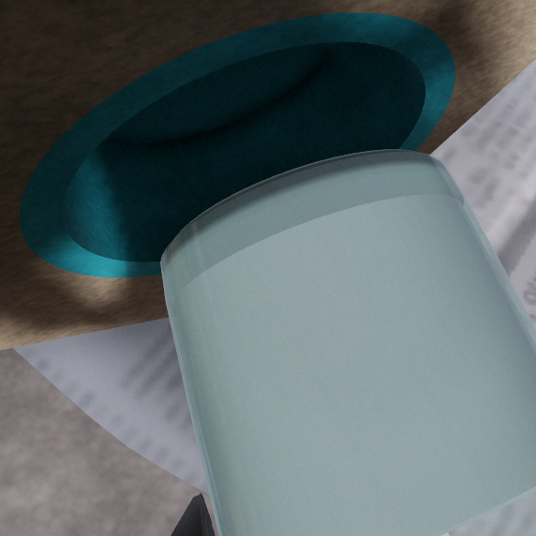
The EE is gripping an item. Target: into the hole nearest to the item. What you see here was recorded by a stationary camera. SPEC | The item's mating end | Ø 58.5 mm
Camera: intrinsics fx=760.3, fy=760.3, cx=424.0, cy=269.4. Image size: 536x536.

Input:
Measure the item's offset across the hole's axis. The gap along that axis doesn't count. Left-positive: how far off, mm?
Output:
-4 mm
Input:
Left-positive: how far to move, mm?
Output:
4 mm
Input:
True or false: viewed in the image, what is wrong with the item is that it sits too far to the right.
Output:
True
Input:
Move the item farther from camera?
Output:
No
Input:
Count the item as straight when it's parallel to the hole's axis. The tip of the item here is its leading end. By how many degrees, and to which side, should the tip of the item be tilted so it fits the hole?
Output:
5° to the left
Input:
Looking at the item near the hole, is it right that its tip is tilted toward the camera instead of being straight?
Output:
Yes
